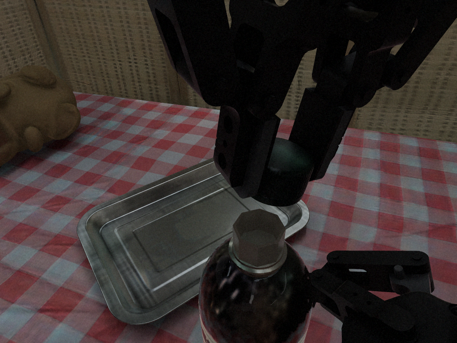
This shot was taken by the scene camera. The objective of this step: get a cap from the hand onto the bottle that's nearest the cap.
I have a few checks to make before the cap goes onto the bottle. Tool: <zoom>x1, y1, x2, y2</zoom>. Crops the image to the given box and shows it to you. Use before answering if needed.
<zoom>190, 110, 350, 270</zoom>
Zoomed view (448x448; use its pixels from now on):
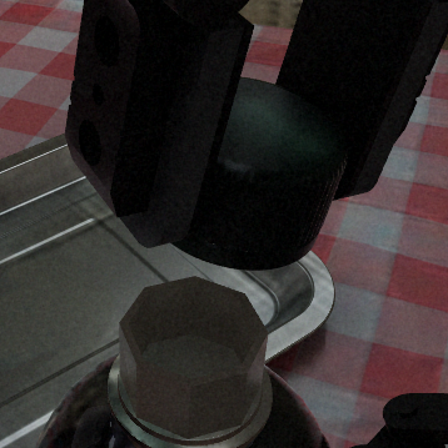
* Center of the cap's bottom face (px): (228, 208)
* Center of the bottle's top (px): (192, 327)
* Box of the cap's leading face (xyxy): [139, 155, 317, 271]
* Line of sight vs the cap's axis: 53.5 deg
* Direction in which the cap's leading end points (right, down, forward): [-0.15, 0.79, 0.59]
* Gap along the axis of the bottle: 16.6 mm
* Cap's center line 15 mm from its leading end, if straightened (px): (234, 133)
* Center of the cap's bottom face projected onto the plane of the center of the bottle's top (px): (222, 281)
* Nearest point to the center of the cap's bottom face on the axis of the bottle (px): (197, 253)

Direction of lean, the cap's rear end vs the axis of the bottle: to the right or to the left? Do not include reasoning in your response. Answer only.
Right

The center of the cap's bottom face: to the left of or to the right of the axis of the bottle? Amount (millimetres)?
Right, 4.4 mm

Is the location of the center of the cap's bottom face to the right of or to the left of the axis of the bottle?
Right

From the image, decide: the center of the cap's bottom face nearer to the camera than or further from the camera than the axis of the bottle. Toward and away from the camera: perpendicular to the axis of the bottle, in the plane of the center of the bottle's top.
Further

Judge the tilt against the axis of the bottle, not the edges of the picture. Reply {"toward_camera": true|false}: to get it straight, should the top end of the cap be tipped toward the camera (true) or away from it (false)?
{"toward_camera": true}
